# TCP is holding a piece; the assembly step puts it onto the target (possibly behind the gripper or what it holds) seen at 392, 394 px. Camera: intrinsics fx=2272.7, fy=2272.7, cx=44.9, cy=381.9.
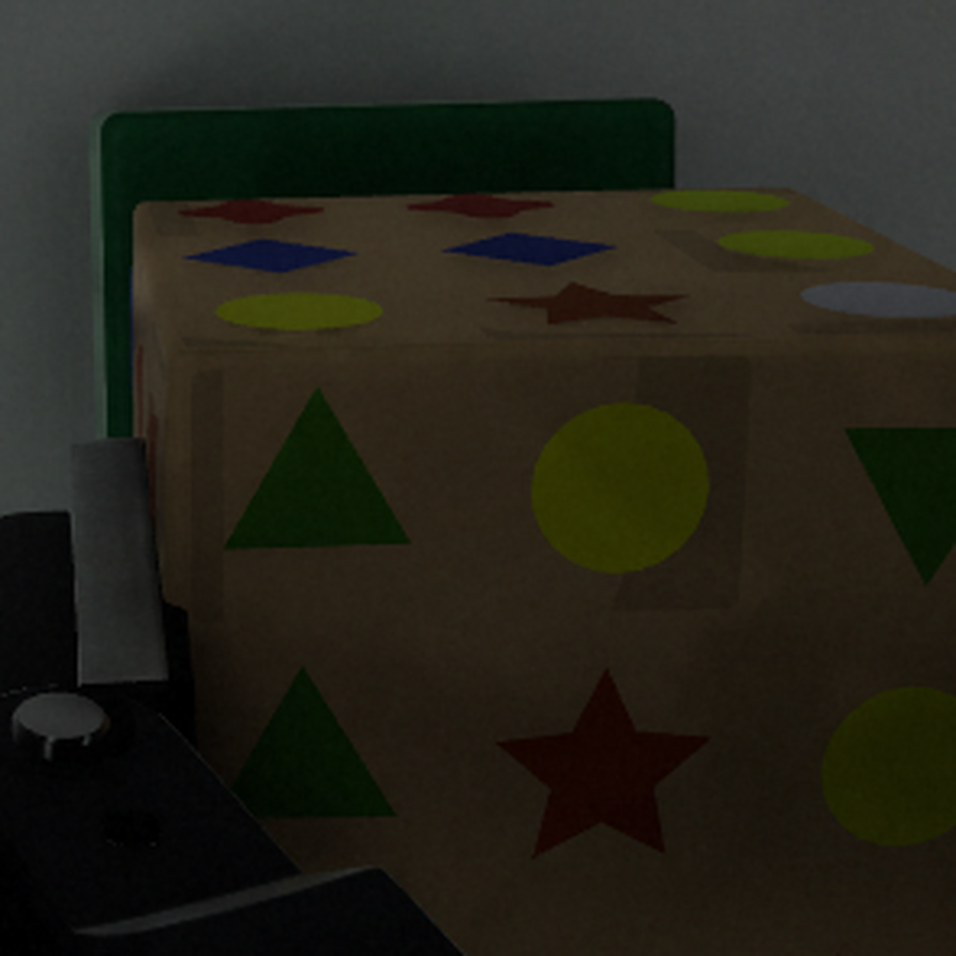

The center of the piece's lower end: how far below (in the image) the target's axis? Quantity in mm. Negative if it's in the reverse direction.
8.5

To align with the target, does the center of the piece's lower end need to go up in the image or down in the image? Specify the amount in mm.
Up, 8.5 mm

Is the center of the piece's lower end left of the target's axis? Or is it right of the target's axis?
Right

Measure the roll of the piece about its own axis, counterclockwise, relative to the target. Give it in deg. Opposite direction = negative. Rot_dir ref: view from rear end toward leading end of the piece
-1

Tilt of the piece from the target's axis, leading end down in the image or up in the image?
Up
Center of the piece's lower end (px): (452, 509)
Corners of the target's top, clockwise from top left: (100, 112), (681, 97), (676, 666), (113, 681)
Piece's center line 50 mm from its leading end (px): (595, 747)
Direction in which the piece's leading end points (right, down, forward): [0.00, -0.24, 0.97]

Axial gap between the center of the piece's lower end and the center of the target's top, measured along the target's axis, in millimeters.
Hard to tell when looking along the axis: about 0 to 14 mm. A side view would settle it.
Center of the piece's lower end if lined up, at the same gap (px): (410, 408)
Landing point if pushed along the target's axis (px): (433, 489)
